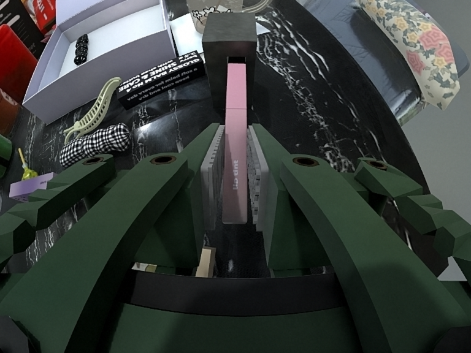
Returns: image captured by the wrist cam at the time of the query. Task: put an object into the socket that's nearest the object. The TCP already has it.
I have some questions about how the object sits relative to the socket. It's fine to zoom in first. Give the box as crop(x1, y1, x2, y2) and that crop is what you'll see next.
crop(190, 20, 290, 120)
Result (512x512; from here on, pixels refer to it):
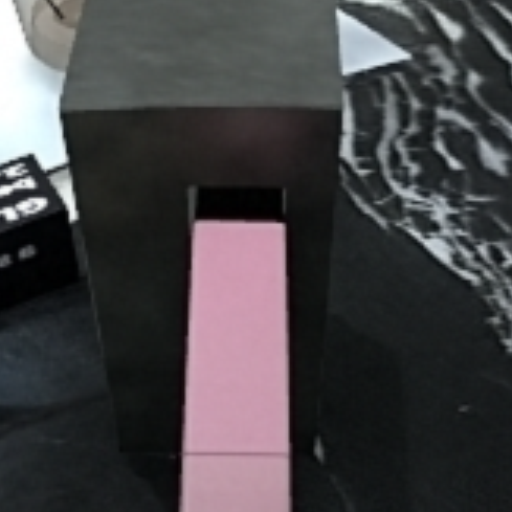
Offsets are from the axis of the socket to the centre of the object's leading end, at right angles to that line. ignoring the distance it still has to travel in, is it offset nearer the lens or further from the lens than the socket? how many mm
nearer the lens, 4.7 mm
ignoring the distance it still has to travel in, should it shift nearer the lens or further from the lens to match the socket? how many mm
further from the lens, 4.7 mm
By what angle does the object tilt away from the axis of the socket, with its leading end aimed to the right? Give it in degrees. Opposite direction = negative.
-1
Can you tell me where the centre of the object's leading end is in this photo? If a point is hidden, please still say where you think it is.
(238, 250)
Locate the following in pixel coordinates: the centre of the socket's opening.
(236, 220)
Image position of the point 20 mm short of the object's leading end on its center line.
(237, 349)
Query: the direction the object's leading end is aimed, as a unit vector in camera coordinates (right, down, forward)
[0.01, -0.96, 0.28]
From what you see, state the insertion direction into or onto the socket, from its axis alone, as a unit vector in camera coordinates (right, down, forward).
[0.03, -0.96, 0.29]
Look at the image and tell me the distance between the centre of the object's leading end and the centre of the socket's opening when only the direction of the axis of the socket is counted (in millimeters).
12.1
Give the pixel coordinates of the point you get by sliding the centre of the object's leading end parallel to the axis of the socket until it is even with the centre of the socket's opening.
(240, 199)
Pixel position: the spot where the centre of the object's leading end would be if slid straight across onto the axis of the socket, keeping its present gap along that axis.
(234, 272)
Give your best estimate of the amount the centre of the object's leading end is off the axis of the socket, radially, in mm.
4.8
